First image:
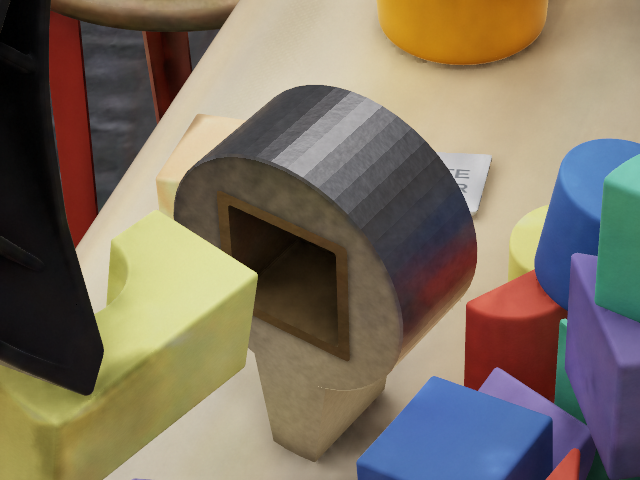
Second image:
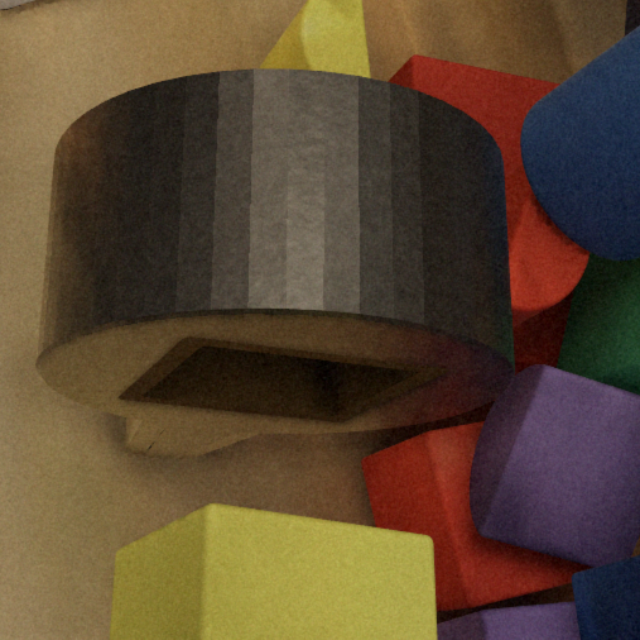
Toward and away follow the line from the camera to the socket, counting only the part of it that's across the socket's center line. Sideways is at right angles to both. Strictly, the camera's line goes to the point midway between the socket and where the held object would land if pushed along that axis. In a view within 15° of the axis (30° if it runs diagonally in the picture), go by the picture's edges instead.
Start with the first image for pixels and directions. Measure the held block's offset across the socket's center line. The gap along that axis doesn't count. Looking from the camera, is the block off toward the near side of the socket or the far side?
Near side
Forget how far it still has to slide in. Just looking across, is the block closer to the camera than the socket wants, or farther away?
closer
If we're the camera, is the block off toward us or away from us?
toward us
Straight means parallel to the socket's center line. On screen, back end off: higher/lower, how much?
Higher, 5°
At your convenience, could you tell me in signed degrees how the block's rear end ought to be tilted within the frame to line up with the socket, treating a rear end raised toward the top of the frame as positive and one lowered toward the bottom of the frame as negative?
-5°
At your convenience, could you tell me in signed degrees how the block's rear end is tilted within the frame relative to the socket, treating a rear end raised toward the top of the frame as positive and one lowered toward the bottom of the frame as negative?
+5°
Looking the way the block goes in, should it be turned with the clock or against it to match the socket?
Against it
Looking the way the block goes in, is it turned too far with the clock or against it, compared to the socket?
With it
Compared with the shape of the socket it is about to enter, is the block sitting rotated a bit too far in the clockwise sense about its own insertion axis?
Yes
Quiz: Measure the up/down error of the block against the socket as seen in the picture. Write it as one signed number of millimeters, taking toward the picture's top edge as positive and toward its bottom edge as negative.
+13.1 mm
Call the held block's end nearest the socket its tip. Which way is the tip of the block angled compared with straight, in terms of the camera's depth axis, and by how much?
Away from the camera, 3°
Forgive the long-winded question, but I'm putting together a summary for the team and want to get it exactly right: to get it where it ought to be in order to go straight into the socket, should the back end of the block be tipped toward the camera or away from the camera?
Away
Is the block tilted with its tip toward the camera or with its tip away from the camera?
It's tilted 3° with its tip away from the camera.
